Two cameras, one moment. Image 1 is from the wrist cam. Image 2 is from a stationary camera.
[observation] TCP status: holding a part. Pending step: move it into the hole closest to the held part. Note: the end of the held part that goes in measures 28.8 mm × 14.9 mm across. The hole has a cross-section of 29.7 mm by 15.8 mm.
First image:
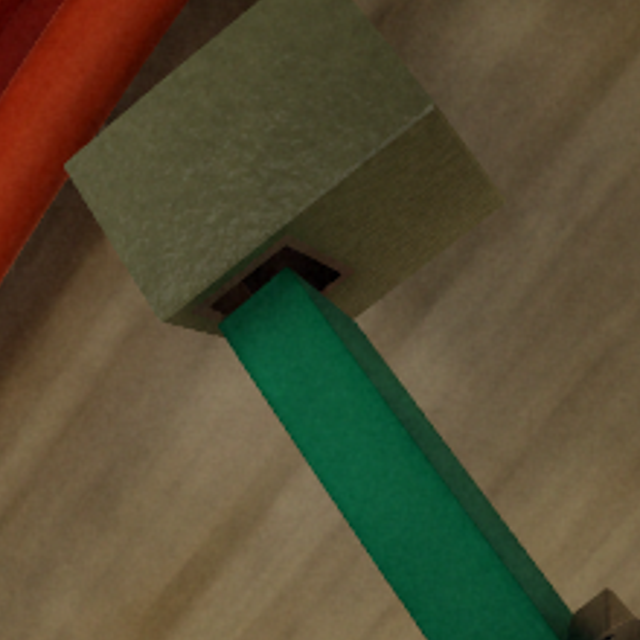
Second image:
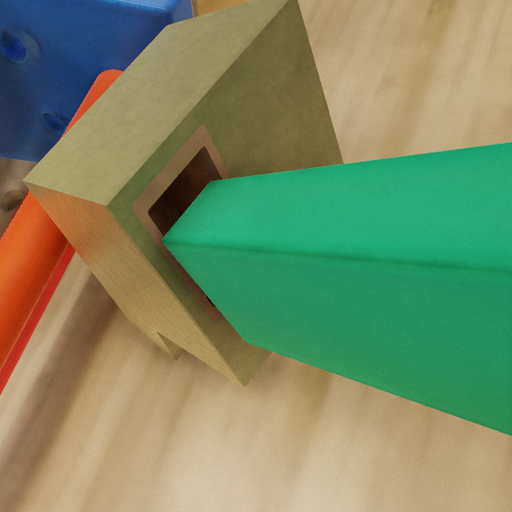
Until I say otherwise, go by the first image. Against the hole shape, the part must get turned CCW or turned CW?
CCW
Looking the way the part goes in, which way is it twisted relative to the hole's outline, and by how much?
Clockwise, 2°
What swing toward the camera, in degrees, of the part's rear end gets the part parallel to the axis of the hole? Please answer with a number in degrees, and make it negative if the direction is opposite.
-14
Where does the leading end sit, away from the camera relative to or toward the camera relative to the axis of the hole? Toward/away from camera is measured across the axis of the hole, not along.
away
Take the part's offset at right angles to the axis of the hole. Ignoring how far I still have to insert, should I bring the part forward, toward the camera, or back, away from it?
I should bring it forward.
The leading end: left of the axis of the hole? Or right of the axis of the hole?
left
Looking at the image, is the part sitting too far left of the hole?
Yes
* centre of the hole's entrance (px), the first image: (279, 290)
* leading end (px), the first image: (289, 323)
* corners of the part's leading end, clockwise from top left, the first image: (215, 324), (286, 264), (356, 321), (292, 374)
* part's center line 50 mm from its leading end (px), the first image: (457, 560)
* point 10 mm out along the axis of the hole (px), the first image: (312, 338)
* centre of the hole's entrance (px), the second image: (209, 233)
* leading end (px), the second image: (228, 264)
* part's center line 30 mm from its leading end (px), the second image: (430, 292)
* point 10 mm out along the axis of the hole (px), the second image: (257, 247)
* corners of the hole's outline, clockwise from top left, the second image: (204, 144), (259, 250), (213, 307), (146, 211)
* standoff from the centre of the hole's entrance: 4.2 mm
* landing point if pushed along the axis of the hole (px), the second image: (209, 258)
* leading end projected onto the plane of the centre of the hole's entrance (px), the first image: (276, 303)
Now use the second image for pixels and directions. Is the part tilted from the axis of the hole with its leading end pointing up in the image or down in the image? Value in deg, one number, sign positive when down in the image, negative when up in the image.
9
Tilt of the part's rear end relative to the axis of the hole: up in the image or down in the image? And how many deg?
up, 9 degrees
